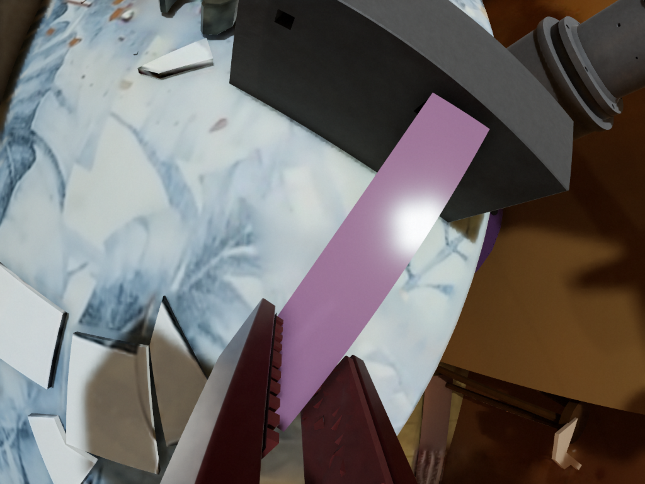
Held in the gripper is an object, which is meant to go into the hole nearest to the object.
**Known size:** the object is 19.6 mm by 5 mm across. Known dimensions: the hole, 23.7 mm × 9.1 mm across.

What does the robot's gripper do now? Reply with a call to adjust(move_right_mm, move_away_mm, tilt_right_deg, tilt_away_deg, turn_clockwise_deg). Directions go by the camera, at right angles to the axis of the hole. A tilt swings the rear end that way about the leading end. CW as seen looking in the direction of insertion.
adjust(-2.4, 14.7, 10, -10, 20)

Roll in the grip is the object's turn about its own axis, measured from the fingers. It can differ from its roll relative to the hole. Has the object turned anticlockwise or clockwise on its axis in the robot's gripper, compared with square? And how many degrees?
Anticlockwise, 20°
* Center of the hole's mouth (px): (447, 125)
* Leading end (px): (459, 114)
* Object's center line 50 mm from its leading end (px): (367, 255)
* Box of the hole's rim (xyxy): [413, 99, 480, 150]
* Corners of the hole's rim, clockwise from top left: (413, 111), (427, 99), (480, 141), (463, 150)
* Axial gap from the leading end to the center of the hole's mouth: 6.6 mm
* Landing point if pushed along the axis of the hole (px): (463, 100)
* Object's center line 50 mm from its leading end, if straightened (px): (400, 266)
